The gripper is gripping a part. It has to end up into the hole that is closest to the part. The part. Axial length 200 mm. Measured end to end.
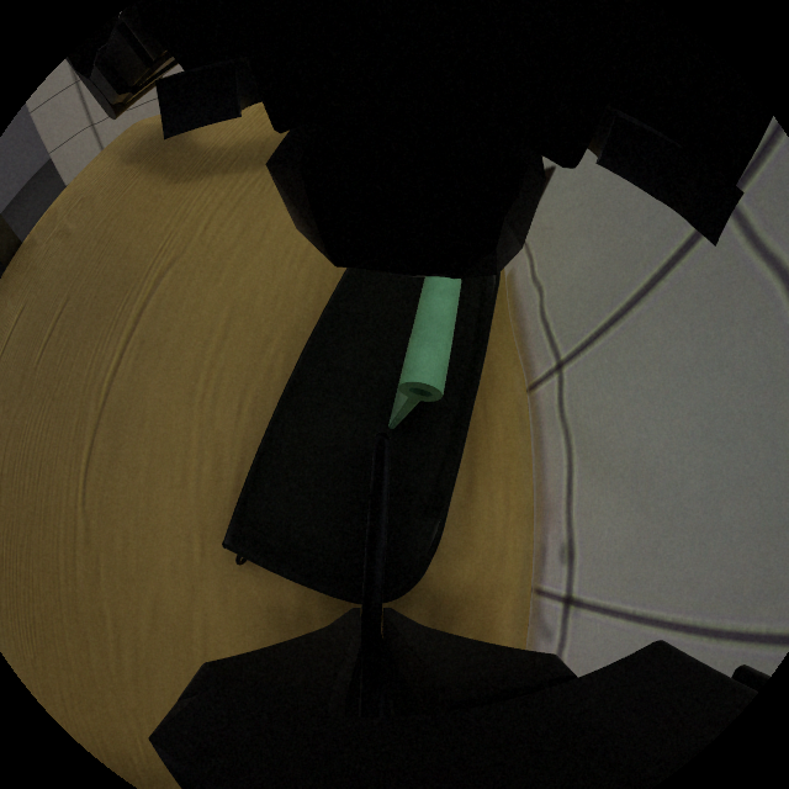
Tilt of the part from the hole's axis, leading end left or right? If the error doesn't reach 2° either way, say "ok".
Left
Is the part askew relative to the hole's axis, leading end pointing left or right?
Left
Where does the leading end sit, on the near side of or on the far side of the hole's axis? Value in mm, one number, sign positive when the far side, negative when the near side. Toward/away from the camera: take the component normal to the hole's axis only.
5.9
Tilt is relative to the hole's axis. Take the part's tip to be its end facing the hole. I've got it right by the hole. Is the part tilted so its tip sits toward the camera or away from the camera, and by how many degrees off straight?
Tip toward the camera, 16.6°
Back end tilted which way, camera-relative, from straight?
Away from the camera.
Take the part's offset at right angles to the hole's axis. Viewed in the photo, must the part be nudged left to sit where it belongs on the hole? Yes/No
No
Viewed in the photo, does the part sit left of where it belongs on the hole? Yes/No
Yes
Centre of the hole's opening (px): (420, 392)
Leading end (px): (382, 432)
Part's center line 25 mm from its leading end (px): (376, 513)
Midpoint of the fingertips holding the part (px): (371, 622)
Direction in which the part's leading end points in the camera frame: [0.07, -0.99, 0.10]
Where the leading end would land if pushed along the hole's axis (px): (392, 393)
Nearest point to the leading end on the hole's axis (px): (411, 433)
